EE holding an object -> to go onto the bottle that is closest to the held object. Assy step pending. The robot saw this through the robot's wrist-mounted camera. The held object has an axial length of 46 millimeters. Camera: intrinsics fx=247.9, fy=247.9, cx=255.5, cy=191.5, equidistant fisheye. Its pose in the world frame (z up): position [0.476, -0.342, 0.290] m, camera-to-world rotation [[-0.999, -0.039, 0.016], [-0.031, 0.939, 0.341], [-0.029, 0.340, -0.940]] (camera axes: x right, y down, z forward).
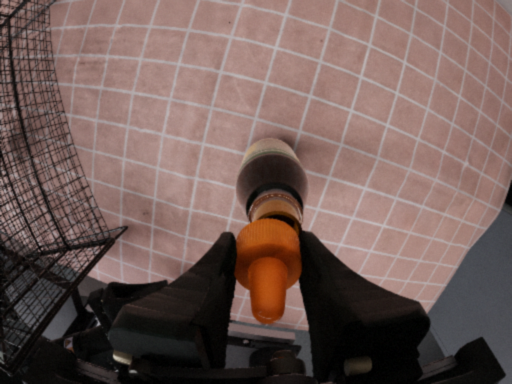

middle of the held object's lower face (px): [267, 245]
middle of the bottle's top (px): [276, 234]
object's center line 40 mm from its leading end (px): [269, 307]
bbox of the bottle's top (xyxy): [251, 210, 302, 255]
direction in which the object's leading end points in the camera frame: [0.02, -0.38, 0.92]
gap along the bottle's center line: 3.3 mm
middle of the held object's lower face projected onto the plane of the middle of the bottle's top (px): [267, 242]
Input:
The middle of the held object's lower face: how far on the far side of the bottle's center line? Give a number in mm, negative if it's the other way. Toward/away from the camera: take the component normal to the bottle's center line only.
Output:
4.4
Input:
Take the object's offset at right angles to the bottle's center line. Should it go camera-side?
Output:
Yes.
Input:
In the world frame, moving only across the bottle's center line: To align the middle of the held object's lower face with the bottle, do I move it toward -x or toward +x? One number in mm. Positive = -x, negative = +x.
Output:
4.4
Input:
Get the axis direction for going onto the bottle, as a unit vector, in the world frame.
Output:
[0.00, 0.00, -1.00]
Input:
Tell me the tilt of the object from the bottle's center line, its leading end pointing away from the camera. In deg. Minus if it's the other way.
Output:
-2.7
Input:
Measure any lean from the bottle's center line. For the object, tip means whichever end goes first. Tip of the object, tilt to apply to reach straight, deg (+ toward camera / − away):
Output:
-2.7°
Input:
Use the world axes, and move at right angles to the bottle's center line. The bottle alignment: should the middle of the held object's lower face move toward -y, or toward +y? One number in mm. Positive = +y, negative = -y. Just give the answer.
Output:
-4.9
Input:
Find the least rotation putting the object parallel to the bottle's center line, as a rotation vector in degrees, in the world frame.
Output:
[3, 0, 0]
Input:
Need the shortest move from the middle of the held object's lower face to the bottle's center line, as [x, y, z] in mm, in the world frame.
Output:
[-4.4, -4.9, 0.0]
